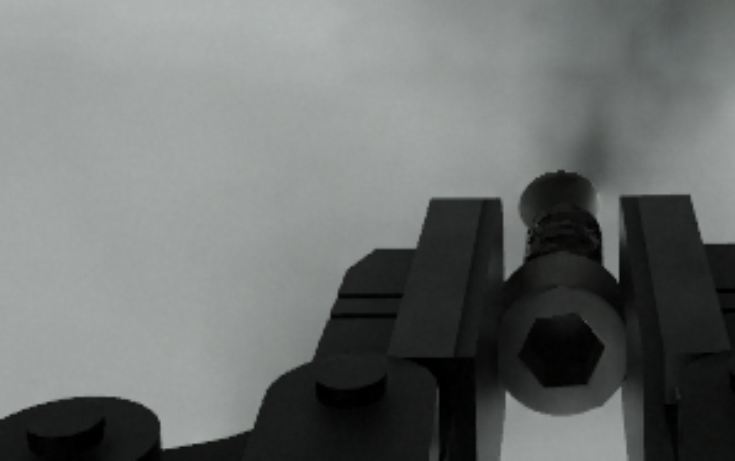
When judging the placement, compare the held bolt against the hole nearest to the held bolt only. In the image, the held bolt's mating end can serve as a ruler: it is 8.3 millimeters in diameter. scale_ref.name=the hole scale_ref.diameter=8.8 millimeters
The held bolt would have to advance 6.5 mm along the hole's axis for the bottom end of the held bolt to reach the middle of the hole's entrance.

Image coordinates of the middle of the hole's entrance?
(559, 205)
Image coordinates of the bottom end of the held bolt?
(564, 238)
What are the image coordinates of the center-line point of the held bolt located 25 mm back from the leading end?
(561, 336)
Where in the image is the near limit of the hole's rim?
(554, 172)
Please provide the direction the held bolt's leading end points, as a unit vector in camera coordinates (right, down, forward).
[0.01, -0.13, 0.99]
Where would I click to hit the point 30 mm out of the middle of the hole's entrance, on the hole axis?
(586, 392)
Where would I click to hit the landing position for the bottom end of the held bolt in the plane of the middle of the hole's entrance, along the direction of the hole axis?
(559, 203)
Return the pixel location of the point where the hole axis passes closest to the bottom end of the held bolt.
(564, 241)
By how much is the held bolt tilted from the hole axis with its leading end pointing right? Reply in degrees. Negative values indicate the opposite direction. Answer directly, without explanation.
4
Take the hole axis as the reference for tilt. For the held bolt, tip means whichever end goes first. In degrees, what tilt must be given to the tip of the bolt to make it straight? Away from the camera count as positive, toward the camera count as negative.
-16°
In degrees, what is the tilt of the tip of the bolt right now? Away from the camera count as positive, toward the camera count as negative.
+16°
